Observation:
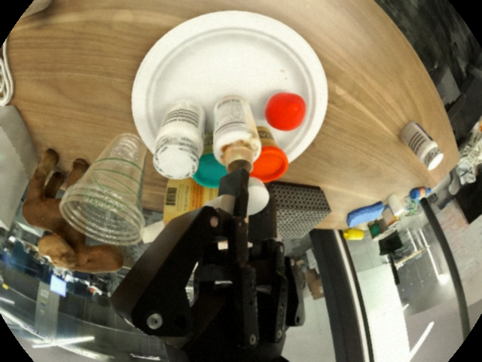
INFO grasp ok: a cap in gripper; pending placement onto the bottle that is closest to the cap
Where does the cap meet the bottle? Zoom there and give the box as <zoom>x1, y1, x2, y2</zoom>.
<zoom>200, 130, 300, 230</zoom>
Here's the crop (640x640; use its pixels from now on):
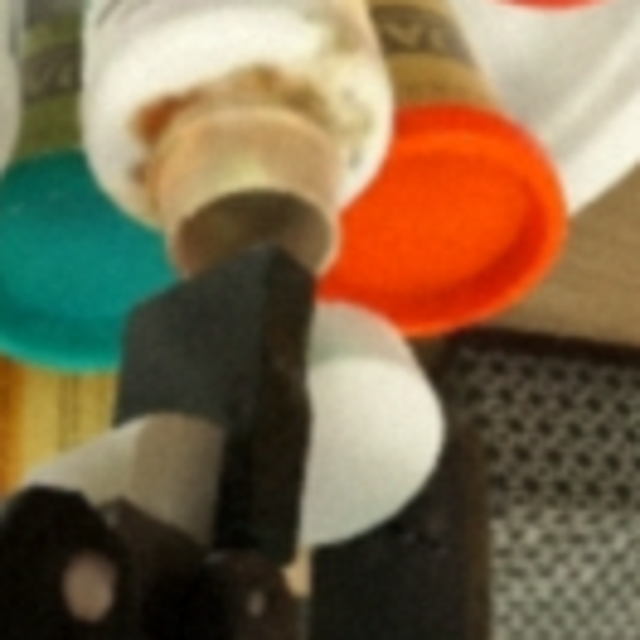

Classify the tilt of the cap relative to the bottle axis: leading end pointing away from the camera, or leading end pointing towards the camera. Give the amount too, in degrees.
14° away

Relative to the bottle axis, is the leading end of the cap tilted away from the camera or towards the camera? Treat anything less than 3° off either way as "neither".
away

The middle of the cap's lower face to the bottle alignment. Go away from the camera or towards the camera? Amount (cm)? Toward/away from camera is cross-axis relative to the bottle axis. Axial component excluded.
0.6 cm towards

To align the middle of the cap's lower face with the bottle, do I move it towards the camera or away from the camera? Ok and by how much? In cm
0.6 cm towards

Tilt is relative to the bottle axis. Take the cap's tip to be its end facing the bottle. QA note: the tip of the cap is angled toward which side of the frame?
Left

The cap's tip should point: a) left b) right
b

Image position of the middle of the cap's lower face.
(301, 399)

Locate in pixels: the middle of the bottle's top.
(254, 246)

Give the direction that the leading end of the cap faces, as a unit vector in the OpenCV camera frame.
[-0.27, -0.54, 0.80]

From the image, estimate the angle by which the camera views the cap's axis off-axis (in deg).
41

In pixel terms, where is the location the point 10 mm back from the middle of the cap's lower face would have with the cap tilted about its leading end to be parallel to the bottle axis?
(311, 470)

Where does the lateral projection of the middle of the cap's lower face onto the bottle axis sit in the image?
(270, 371)

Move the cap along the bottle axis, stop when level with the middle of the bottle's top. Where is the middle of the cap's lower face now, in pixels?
(283, 275)

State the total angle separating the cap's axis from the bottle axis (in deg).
19
